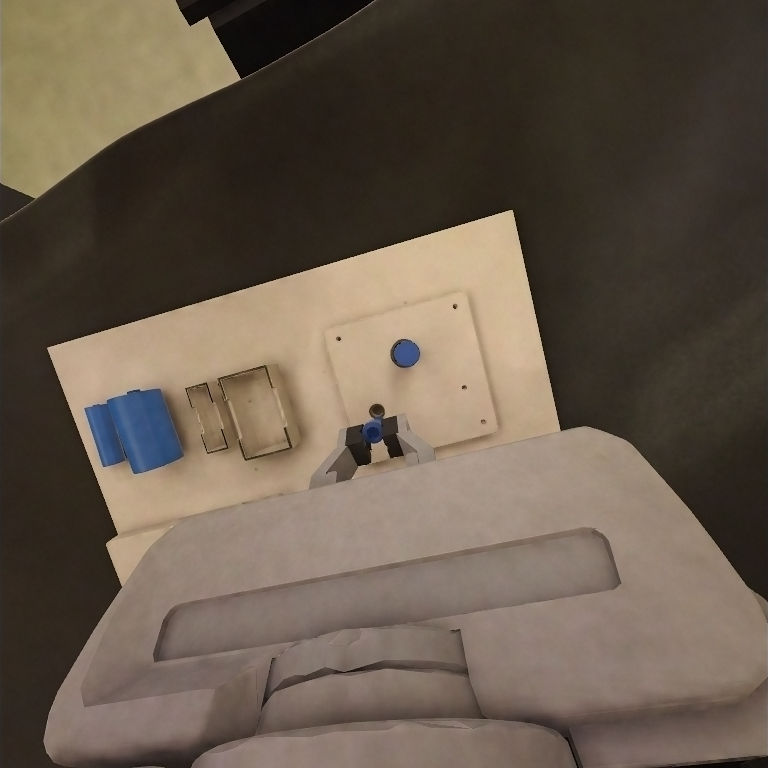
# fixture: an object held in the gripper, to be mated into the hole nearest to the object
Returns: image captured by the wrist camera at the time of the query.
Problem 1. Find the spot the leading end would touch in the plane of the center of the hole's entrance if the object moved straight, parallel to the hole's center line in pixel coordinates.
(381, 412)
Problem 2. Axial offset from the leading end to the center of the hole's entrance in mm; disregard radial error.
Unclear from nearly end-on: roughly 12 to 36 mm. A side view would help.
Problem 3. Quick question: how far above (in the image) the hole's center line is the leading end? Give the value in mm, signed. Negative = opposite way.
-0.8
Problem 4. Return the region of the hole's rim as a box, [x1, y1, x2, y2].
[371, 405, 382, 417]
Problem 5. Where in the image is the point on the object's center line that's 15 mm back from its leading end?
(376, 427)
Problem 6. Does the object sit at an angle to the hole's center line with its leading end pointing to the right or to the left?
Right
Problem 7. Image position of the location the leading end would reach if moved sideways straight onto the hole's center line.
(374, 421)
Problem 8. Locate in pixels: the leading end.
(379, 422)
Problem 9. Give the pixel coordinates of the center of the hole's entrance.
(377, 411)
